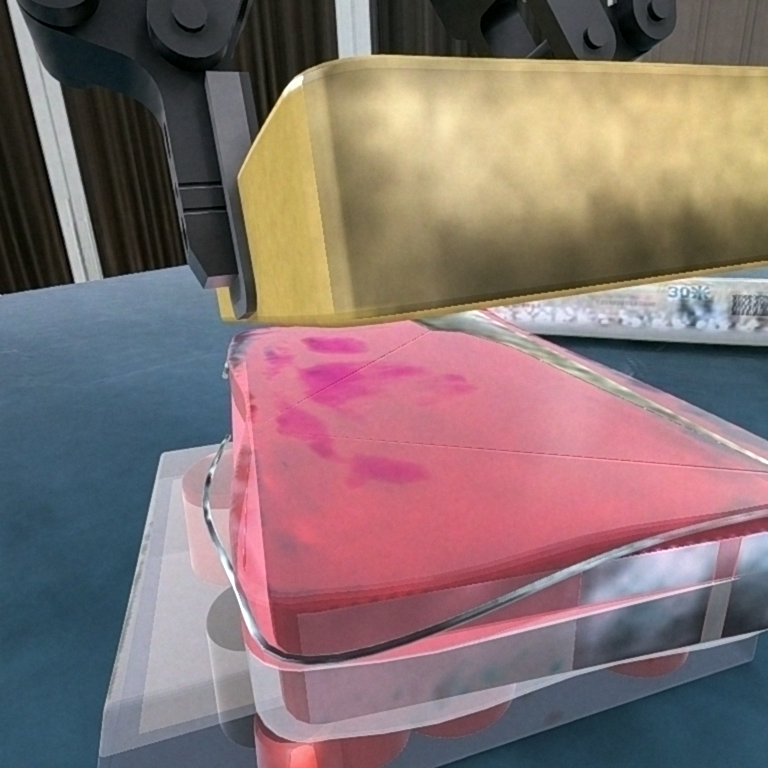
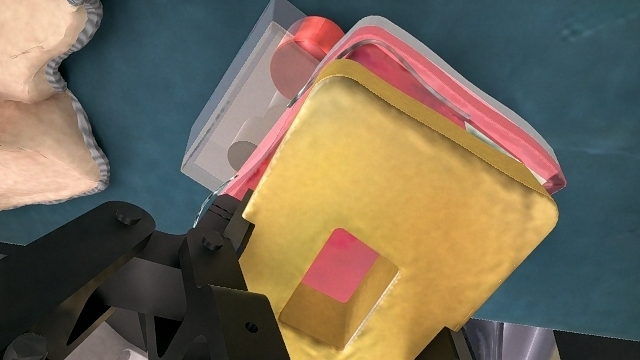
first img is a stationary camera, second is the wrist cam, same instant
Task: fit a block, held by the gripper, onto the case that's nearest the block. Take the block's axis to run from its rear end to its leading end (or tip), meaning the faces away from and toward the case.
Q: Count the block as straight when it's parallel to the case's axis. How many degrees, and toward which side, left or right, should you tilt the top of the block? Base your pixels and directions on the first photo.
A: 5 degrees, right
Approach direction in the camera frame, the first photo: [0.04, 0.94, 0.35]
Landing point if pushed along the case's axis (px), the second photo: (347, 222)
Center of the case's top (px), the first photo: (423, 375)
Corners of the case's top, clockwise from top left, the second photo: (365, 11), (574, 184), (334, 348), (178, 251)
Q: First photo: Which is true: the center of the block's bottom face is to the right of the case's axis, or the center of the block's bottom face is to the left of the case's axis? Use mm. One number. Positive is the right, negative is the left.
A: -0.1
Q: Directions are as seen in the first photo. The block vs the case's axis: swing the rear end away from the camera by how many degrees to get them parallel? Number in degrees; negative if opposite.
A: -11
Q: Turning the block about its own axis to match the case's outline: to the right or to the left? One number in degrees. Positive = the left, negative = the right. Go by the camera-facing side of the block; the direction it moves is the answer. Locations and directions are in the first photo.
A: 8
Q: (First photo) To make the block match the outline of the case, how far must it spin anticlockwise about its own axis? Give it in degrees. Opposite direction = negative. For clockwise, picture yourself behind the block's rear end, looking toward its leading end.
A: -8
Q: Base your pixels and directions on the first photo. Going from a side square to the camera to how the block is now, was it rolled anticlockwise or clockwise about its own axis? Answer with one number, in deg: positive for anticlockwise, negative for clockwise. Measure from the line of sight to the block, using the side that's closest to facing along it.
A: 25
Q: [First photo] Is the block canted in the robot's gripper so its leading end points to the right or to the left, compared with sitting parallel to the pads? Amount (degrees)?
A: 0 degrees
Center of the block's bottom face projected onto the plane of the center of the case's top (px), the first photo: (422, 374)
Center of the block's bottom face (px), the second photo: (341, 252)
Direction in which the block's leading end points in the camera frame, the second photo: [0.10, -0.40, 0.91]
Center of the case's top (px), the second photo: (345, 223)
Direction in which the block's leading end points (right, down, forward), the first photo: [0.12, 0.98, 0.16]
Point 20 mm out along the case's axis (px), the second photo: (337, 261)
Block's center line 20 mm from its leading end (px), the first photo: (409, 203)
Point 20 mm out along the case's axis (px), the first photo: (421, 284)
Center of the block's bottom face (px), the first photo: (421, 301)
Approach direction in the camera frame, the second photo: [0.19, -0.56, 0.81]
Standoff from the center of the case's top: 16.2 mm
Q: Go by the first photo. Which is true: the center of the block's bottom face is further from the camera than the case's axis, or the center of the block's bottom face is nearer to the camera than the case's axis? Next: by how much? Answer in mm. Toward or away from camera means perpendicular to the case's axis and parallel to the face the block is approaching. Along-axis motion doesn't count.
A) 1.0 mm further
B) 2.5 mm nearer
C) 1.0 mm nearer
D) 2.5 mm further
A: A
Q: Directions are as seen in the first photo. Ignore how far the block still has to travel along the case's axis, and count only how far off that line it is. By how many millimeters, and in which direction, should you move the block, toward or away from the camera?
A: 1.0 mm toward the camera
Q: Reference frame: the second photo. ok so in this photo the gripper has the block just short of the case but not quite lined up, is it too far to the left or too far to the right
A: too far to the right
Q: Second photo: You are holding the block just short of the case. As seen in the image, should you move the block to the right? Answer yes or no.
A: No
